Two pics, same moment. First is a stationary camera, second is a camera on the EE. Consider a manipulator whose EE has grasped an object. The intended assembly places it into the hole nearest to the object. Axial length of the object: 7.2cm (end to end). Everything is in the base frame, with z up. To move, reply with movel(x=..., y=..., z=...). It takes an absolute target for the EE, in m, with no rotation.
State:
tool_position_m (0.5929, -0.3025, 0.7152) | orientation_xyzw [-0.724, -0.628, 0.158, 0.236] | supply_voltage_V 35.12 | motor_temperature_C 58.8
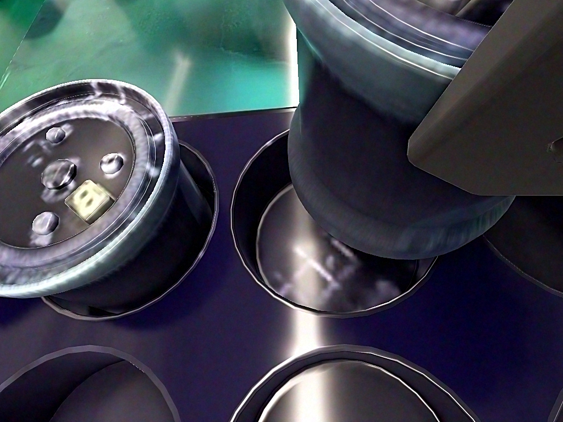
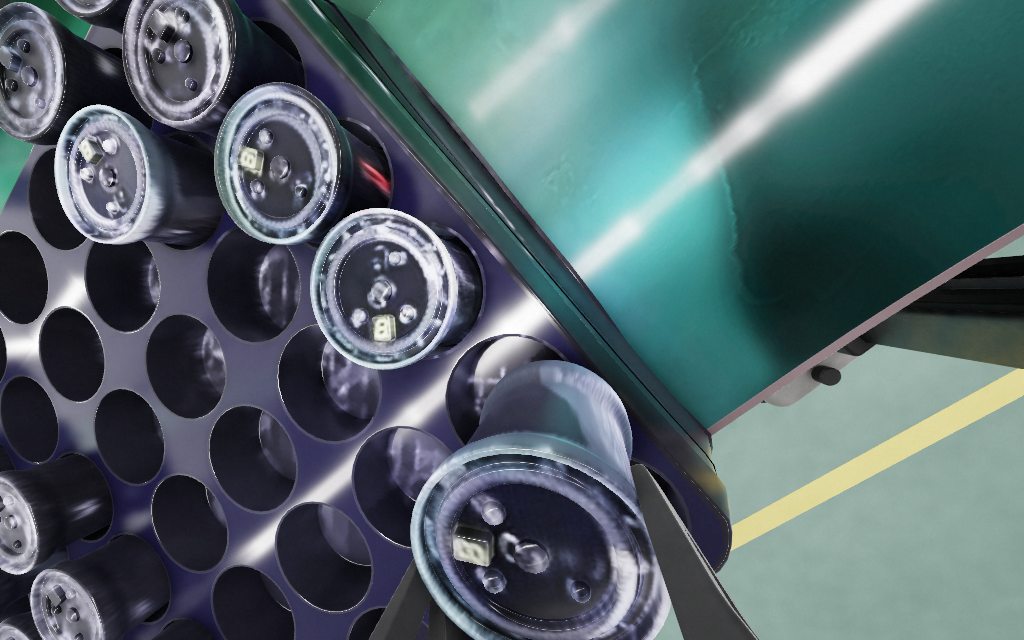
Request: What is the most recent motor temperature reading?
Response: 58.8 C

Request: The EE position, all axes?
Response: (0.5929, -0.3025, 0.7152)
